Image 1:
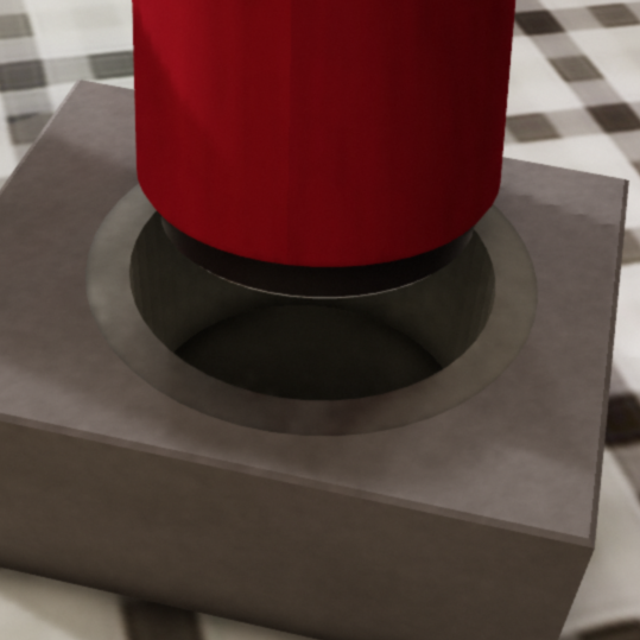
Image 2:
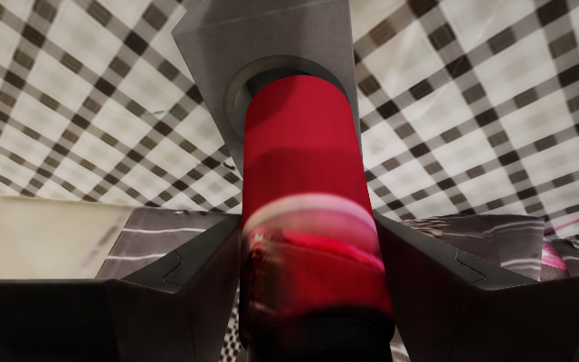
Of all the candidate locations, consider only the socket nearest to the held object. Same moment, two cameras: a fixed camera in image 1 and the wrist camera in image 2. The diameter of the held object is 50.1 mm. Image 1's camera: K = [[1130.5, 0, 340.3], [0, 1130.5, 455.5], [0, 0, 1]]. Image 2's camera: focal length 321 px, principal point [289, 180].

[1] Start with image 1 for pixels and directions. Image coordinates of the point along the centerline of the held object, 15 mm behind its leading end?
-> [321, 116]
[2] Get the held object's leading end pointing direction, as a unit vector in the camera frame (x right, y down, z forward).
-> [-0.04, 0.75, 0.66]
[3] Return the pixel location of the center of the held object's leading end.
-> [318, 215]
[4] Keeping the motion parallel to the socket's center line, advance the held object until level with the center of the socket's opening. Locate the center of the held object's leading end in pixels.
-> [316, 236]
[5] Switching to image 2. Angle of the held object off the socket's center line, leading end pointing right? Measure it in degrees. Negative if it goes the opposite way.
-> -6
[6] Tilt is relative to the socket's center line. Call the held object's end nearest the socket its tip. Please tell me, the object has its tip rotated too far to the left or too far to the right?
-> Too far to the left.
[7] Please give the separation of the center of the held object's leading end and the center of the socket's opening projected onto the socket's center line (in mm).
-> 3.9
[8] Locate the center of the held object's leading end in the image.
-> [297, 116]
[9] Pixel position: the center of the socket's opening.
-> [285, 115]
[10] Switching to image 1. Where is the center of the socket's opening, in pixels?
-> [314, 267]
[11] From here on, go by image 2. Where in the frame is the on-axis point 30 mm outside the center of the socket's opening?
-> [279, 157]
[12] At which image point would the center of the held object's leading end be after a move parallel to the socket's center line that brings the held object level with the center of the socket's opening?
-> [298, 112]
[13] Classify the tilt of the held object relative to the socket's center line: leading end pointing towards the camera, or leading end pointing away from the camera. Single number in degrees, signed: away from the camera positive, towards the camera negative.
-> 5
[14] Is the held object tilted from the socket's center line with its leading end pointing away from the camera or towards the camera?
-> Away
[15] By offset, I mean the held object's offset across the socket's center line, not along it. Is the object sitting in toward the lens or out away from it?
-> in
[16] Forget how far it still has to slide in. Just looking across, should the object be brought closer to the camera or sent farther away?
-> farther away
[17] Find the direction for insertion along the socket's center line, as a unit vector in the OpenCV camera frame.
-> [0.09, -0.74, 0.66]
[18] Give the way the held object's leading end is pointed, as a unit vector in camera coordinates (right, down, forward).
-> [-0.03, -0.69, 0.73]
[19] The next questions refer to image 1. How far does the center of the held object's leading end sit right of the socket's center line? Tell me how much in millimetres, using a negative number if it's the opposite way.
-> 0.1
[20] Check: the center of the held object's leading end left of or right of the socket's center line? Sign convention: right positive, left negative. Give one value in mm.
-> 0.1
